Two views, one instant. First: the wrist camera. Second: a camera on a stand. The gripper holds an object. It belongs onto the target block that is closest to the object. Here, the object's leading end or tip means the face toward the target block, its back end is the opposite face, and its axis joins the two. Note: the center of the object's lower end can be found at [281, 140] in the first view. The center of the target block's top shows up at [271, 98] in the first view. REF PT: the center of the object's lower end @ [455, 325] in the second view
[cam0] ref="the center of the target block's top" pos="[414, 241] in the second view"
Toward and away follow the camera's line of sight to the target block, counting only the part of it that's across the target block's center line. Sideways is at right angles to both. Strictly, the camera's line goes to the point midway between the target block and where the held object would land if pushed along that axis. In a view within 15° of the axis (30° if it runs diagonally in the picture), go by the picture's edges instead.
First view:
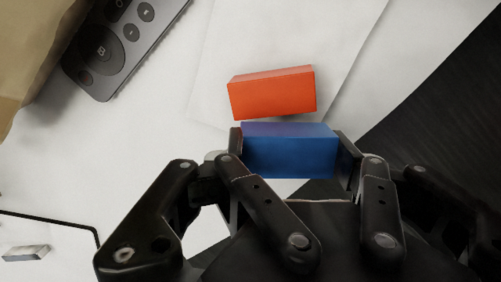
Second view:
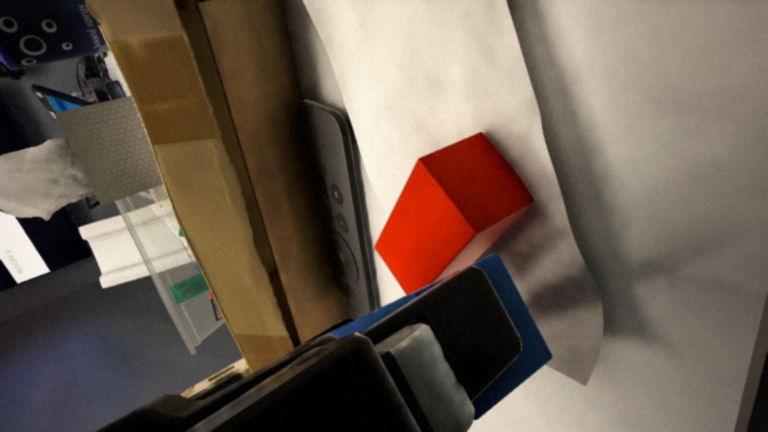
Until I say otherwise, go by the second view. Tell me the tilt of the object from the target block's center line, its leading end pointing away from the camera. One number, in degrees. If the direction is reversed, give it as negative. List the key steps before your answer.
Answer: If it were straight, the object would be seen about 62° from end-on
It's seen about 52° from end-on
Its back end leans 62 - 52 = 10° nearer to the camera, so its leading end points further from the camera
Final answer: +10
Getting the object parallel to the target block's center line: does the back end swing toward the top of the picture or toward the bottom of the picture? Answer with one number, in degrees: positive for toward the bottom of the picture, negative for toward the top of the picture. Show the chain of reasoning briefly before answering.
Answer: Leading end at [455, 325]
10 mm back along its center line: [431, 339]
If it were straight, that would be at [429, 342]
The difference has a component of 2.7 px toward the top of the picture
At about 3.64 px/mm, that's 2.7 / 3.64 = 0.7 mm
Its back end leans asin(0.7 / 10) = 4° that way, so its leading end points toward the bottom of the picture
Final answer: +4
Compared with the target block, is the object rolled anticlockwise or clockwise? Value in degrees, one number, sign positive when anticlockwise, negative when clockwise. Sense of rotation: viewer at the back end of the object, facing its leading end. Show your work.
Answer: Across its leading end, its midline runs from [433, 282] to [477, 370]
Matched to the target block, that would run from [429, 285] to [482, 368]
So it's rolled about 11° clockwise
Final answer: -11
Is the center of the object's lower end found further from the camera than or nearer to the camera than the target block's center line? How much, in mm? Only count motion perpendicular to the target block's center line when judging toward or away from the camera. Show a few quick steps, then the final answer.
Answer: The second view: leading end at [455, 325], target block at [414, 241]
The first view: leading end at [281, 140], target block at [271, 98]
Let g be the gap along the axis, d the offset away from the second view's camera, and s the offset downward in the second view
s ≈ 28.6 mm
In the second view it looks 1.3 mm out along the axis: 0.87 g + 0.48 d - 0.06 s = 1.3
In the first view it looks 13.1 mm across the axis (right is positive): -0.98 d + 0.19 s = 13.1
Solving: g = 7.8 mm, d = -7.8 mm
Final answer: 7.8 mm nearer
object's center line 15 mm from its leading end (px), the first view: [285, 149]
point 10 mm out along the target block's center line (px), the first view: [270, 102]
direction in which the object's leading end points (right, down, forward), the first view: [-0.03, -0.38, 0.92]
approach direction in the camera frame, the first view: [0.13, -0.45, 0.88]
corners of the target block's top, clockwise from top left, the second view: [416, 156], [477, 234], [412, 305], [372, 246]
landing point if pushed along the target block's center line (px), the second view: [472, 312]
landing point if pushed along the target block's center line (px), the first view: [282, 136]
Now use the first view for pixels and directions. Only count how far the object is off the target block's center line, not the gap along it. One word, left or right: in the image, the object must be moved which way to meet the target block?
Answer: left
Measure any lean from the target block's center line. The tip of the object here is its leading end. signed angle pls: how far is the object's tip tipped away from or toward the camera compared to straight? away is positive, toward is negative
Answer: +5°
